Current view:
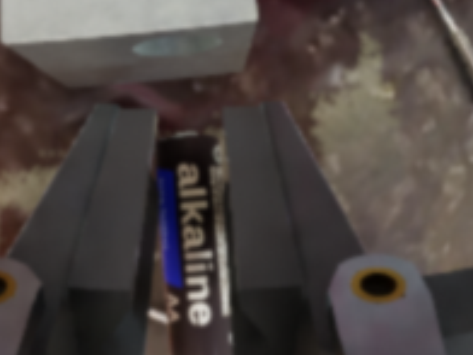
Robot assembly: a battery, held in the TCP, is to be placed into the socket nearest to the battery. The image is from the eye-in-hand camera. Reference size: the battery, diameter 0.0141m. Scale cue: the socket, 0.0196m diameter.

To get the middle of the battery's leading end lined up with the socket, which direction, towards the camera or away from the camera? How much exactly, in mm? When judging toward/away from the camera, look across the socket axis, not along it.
Can't tell exactly from this view: probably between 8.0 mm towards and 2.0 mm away. A closer look or another angle would help.
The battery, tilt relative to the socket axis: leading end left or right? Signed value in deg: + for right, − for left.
1
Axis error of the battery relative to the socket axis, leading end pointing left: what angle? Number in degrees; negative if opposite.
-1
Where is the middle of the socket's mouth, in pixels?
(177, 46)
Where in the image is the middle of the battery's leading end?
(186, 133)
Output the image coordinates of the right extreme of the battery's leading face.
(218, 131)
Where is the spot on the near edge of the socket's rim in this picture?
(176, 35)
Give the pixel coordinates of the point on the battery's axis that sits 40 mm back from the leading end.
(202, 318)
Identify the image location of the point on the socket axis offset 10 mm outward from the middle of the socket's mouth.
(181, 90)
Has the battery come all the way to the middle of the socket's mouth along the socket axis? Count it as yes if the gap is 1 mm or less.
no
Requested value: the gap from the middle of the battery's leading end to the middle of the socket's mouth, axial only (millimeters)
19.6 mm
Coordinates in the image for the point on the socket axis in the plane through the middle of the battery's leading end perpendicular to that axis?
(185, 134)
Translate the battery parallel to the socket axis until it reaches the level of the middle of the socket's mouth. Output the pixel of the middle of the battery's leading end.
(178, 45)
